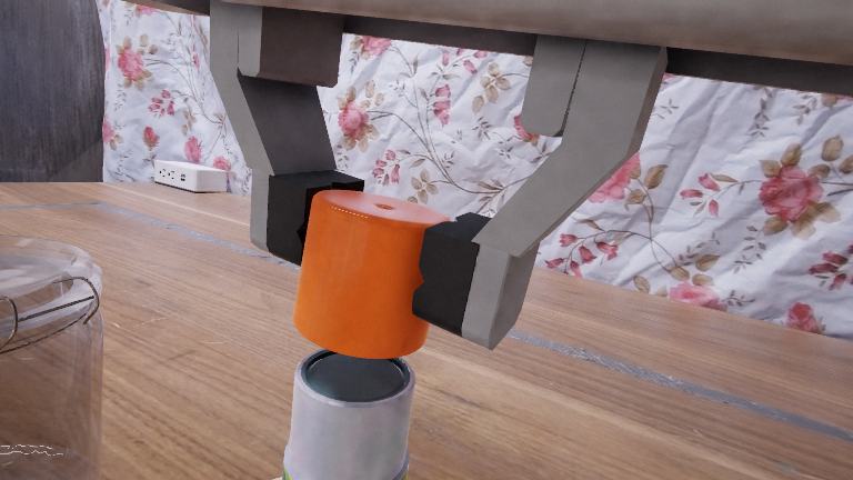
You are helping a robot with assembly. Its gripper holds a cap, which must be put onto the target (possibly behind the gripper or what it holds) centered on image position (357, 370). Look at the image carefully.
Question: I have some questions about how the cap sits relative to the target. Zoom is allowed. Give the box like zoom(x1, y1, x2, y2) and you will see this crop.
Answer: zoom(170, 80, 530, 440)
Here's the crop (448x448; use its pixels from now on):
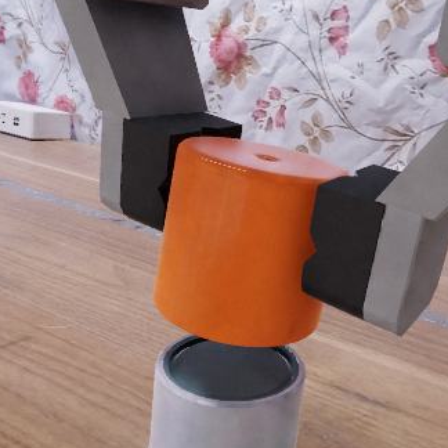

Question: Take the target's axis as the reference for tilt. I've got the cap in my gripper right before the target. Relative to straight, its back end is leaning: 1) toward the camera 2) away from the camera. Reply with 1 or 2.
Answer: 1

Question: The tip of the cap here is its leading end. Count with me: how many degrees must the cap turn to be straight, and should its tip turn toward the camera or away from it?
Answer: 2 degrees, toward the camera.

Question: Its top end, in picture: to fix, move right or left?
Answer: left

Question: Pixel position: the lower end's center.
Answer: (238,303)

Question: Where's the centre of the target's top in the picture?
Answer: (232,361)

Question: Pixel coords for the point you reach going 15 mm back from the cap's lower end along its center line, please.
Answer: (256,214)

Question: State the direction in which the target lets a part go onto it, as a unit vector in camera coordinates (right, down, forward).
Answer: [-0.13, 0.97, 0.21]

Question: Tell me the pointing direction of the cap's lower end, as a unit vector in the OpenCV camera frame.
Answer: [-0.22, 0.95, 0.22]

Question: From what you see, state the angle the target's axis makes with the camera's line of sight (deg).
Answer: 61°

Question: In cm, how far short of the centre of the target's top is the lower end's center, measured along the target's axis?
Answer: 1.0 cm

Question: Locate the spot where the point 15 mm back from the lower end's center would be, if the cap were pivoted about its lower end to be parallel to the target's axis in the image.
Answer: (247,212)

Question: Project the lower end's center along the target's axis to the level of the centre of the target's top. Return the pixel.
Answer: (232,362)
